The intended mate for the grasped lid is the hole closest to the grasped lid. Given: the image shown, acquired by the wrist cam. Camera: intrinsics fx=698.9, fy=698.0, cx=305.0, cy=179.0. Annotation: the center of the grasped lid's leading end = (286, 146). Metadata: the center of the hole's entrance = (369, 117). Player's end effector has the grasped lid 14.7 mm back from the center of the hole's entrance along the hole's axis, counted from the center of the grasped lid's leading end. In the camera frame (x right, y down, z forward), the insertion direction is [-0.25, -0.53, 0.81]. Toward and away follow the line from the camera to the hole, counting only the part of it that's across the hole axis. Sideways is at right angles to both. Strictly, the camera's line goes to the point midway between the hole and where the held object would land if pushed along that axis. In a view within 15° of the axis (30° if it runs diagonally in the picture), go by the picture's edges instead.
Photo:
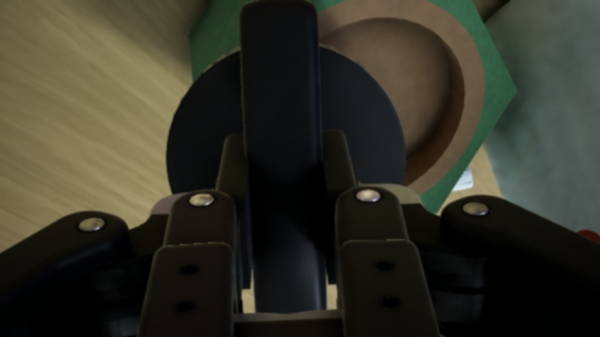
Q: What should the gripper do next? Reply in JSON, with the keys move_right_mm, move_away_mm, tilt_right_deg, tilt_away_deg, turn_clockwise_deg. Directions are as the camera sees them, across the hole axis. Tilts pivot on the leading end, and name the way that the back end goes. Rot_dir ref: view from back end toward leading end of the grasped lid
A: {"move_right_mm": 28.0, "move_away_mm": 16.5, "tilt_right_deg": 3, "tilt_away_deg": 21, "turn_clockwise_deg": 0}
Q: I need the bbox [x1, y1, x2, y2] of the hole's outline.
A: [269, 17, 464, 202]
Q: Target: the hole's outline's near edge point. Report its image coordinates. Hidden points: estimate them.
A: (324, 34)
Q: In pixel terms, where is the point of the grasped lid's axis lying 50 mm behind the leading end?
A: (286, 194)
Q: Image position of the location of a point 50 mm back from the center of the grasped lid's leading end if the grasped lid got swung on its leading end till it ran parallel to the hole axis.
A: (332, 243)
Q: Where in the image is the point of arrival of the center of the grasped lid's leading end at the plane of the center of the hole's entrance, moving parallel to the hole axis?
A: (275, 124)
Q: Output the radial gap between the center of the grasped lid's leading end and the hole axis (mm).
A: 32.5 mm
